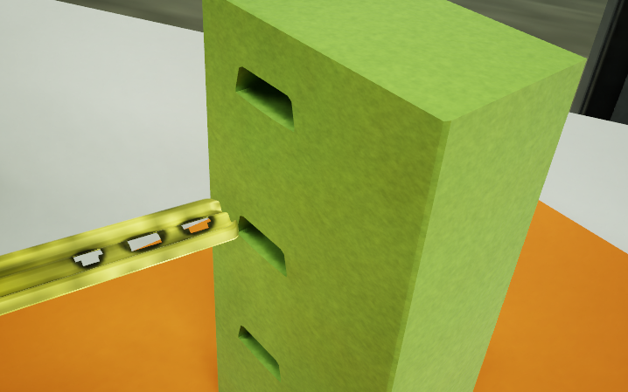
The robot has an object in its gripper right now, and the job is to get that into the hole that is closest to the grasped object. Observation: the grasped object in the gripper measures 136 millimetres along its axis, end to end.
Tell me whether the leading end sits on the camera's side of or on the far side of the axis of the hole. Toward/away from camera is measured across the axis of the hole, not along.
camera's side

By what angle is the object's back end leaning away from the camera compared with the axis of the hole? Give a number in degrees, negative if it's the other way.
0.1

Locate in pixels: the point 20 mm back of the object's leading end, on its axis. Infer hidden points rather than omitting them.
(133, 242)

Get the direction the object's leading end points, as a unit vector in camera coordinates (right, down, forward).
[0.80, -0.25, 0.54]

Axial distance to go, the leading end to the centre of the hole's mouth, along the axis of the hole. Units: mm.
9 mm

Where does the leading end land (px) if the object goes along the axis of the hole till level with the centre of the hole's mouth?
(261, 198)

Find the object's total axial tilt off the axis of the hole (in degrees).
6.9
